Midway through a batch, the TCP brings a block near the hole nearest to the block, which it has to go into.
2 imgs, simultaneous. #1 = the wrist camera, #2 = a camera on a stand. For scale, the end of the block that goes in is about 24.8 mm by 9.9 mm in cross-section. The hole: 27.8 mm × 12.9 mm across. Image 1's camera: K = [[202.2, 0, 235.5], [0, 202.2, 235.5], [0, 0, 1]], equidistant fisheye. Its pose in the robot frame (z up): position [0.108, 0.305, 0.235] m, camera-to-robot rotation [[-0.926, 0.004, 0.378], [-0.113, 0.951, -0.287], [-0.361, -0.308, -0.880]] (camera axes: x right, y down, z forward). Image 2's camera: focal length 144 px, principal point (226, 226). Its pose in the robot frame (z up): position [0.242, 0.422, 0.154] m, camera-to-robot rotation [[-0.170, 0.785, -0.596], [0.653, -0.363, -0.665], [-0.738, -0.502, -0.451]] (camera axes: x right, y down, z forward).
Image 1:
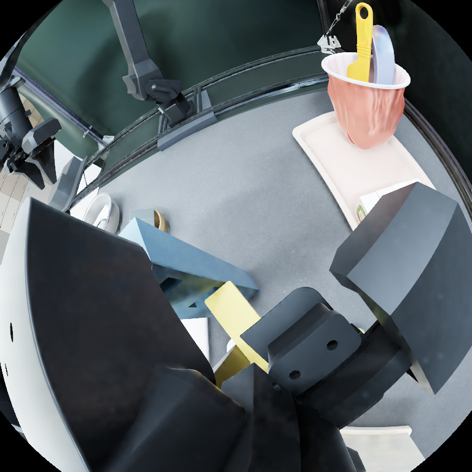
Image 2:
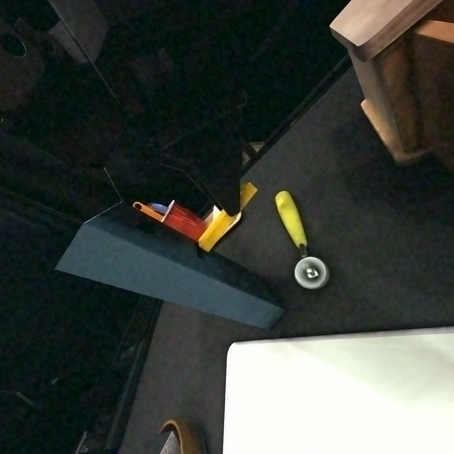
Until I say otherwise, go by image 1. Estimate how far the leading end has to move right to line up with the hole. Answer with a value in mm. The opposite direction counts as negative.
-10.9
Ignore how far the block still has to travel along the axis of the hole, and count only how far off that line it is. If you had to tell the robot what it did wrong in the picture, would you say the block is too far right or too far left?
I'd say it's too far right.
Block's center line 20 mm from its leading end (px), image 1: (234, 312)
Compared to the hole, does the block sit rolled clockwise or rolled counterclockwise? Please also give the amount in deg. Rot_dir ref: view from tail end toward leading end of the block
Clockwise, 11 deg
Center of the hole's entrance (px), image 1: (205, 297)
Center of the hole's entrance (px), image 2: (202, 252)
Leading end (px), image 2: (202, 246)
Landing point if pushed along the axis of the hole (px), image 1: (217, 289)
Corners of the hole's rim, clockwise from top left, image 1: (187, 307), (215, 286), (222, 287), (196, 307)
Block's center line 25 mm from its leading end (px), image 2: (218, 226)
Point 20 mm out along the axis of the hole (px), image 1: (218, 320)
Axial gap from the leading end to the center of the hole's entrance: 1.5 mm
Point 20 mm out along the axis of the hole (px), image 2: (214, 235)
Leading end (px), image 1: (218, 291)
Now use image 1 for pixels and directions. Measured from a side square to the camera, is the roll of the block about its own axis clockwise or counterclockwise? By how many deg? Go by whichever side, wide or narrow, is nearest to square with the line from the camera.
Counterclockwise, 8 deg
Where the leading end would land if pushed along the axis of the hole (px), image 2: (201, 247)
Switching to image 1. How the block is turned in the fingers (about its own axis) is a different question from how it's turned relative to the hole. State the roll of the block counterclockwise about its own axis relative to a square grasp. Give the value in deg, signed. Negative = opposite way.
-9
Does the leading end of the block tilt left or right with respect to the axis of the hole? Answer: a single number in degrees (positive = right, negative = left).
-5
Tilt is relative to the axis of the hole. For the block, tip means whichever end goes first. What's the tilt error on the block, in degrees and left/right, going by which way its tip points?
5° left
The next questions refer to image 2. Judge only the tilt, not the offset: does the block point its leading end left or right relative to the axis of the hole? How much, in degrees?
Left, 1 deg
